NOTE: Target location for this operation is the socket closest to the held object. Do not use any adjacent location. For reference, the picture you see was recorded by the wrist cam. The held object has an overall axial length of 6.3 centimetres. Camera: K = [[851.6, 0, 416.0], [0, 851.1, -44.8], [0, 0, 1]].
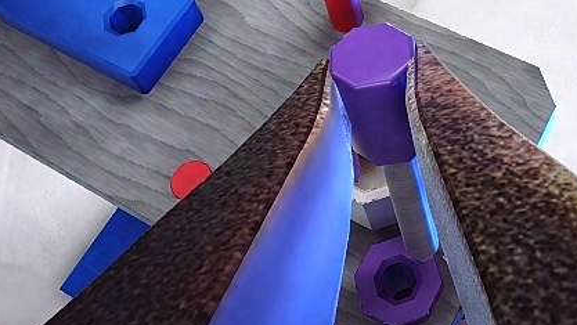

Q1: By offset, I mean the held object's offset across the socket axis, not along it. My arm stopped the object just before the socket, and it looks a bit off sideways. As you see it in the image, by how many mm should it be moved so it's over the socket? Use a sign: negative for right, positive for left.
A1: +7.0 mm
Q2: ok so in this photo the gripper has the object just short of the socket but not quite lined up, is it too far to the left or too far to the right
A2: too far to the right
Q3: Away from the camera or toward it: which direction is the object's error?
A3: Away from the camera.
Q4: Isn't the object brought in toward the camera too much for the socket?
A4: No
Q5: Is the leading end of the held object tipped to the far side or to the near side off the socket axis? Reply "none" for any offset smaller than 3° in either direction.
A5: Near side
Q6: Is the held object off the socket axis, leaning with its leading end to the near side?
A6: Yes
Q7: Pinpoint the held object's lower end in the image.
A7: [424, 252]
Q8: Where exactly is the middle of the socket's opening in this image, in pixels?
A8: [398, 279]
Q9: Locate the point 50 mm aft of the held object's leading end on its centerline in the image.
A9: [384, 103]
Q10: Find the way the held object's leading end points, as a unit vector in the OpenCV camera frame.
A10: [0.14, 0.74, 0.66]
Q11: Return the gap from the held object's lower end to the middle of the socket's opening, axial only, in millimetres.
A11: 6.9 mm
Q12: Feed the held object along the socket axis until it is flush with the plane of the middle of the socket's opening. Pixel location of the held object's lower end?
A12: [426, 261]
